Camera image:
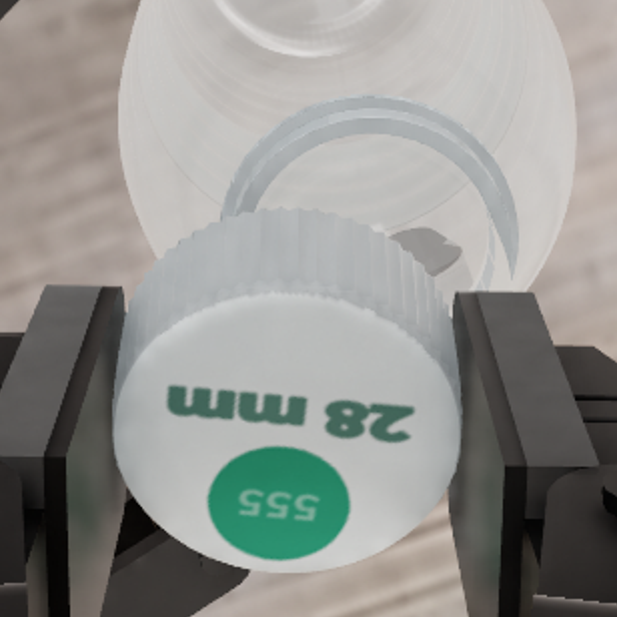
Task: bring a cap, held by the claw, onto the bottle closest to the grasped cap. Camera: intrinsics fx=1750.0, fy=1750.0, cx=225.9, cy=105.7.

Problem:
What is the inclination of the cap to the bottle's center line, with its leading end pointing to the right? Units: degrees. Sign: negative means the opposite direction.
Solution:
+3

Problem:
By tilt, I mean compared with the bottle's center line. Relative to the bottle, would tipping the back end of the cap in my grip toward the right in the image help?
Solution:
Yes
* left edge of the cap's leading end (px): (121, 367)
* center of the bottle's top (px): (378, 295)
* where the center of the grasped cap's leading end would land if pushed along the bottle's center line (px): (285, 311)

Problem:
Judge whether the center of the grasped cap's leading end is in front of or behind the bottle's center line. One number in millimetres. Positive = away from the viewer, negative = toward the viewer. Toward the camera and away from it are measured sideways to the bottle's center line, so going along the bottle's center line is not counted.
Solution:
+0.5

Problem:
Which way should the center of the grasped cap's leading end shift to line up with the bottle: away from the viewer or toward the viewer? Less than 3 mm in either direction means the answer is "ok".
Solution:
ok
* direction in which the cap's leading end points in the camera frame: [0.04, -0.43, 0.90]
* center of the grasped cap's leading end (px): (287, 352)
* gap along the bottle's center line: 10.9 mm
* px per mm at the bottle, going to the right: 10.3
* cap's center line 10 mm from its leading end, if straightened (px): (289, 395)

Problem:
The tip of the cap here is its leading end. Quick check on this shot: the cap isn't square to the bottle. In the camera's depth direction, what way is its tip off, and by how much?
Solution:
Toward the camera, 12°

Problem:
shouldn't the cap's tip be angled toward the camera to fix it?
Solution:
no
